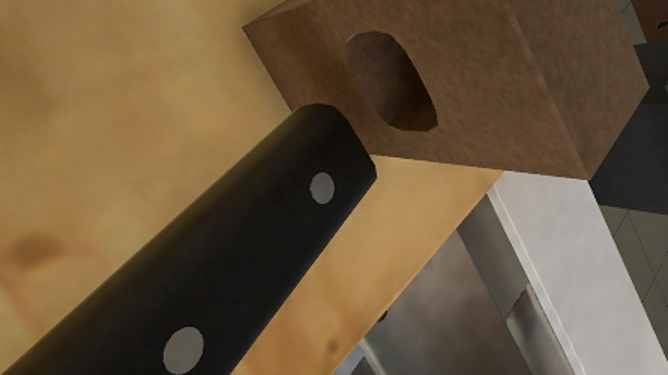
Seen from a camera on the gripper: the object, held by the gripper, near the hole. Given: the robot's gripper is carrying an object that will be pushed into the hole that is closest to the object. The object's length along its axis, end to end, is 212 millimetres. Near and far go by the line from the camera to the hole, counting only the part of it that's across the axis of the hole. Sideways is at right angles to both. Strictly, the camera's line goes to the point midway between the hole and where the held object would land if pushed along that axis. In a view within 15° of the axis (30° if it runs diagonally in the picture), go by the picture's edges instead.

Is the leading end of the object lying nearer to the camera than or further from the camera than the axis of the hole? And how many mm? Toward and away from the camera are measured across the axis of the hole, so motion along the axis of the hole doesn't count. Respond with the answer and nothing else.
20.3 mm further

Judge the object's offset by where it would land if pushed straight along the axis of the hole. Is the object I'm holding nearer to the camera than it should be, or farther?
It's farther than it should be.

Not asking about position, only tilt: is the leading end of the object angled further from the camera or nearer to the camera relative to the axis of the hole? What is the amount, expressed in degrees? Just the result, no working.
12° further

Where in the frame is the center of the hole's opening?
[389, 83]

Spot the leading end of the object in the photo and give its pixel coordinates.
[333, 144]

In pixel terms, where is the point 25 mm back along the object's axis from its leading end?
[274, 210]

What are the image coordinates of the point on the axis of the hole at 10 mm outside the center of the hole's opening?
[362, 106]

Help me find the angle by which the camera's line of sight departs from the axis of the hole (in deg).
56

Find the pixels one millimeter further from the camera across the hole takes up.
2.4

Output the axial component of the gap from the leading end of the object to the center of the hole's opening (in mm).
12.2

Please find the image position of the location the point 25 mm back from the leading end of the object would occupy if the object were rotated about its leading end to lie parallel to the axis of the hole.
[261, 208]

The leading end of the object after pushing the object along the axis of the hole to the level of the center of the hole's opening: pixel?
[364, 117]
